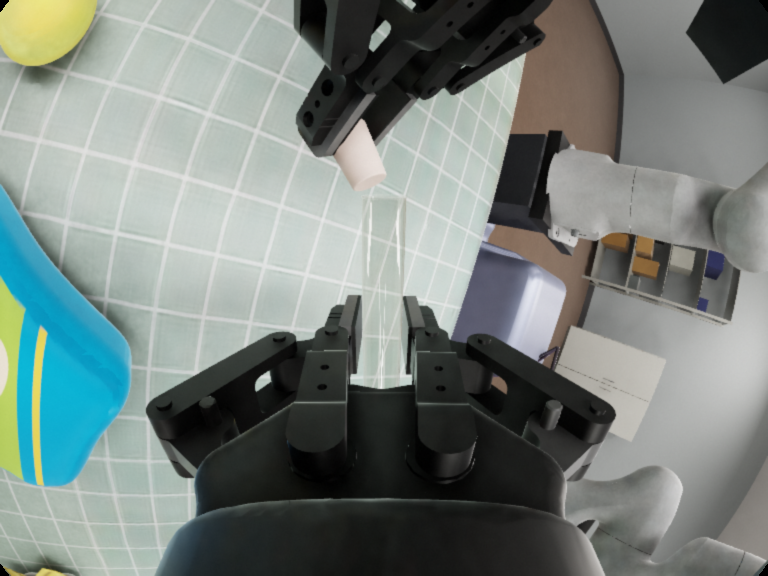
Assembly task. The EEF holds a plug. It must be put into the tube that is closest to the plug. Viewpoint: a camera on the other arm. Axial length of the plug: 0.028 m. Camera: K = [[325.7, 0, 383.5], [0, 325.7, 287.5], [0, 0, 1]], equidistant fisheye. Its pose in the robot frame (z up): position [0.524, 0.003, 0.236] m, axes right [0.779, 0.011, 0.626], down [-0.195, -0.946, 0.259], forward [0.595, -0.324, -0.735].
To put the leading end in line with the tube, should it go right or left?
Right
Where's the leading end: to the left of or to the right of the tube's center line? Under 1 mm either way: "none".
Left
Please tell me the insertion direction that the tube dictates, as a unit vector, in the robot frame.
[0.00, -1.00, -0.01]
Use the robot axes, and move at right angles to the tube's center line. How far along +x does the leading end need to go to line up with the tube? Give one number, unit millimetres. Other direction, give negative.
+6.5
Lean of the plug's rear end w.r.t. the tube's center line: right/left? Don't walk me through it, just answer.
Left
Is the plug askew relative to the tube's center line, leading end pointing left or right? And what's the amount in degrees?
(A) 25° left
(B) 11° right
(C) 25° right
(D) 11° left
C
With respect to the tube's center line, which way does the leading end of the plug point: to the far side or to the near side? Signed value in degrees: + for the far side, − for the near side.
-19
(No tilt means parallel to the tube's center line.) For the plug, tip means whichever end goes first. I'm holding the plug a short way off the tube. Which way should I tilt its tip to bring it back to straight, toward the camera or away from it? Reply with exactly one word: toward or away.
away
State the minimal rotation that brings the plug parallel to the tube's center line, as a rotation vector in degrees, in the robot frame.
[30, 0, -10]
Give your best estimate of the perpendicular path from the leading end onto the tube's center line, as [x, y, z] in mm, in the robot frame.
[6.5, 0.0, 1.2]
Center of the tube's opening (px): [384, 195]
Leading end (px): [370, 182]
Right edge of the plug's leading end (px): [387, 175]
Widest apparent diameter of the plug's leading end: 37 px
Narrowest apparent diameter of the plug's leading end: 11 px
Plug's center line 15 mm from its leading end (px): [355, 153]
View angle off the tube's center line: 87°
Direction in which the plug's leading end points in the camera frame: [0.42, 0.91, 0.02]
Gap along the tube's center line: 5.5 mm
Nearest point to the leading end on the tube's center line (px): [384, 182]
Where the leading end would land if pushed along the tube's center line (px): [370, 195]
